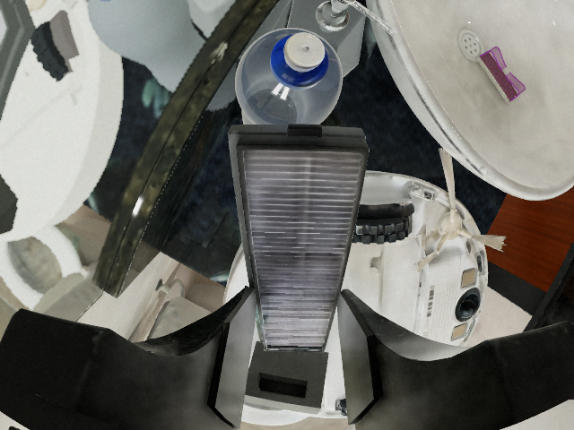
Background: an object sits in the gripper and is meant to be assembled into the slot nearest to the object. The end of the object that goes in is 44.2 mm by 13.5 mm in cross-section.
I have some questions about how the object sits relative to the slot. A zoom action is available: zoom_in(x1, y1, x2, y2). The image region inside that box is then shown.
zoom_in(160, 150, 440, 430)
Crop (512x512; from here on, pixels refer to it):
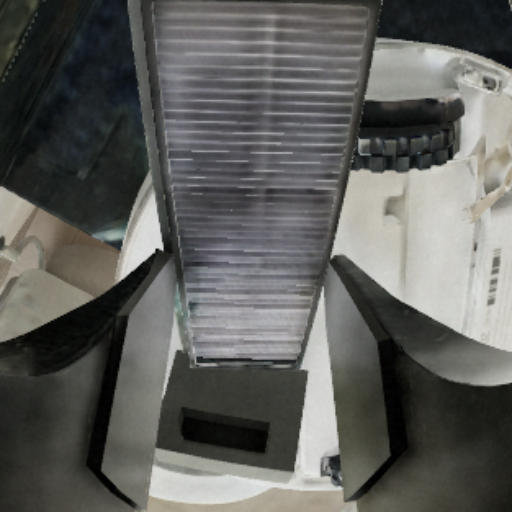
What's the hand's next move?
Roll the object 9° clockwise, as seen from its back end. Move the object 9.8 mm left and 2.3 mm toward the camera. Then slide it straight in.
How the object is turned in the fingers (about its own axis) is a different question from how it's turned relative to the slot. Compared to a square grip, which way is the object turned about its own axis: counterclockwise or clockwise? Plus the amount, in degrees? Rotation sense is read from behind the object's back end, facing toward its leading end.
0°
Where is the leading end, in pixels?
(240, 355)
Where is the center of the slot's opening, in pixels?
(221, 430)
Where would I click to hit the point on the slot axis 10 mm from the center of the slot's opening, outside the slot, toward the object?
(221, 425)
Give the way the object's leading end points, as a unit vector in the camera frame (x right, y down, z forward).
[0.00, 0.76, 0.65]
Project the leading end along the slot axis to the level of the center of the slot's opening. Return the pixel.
(240, 425)
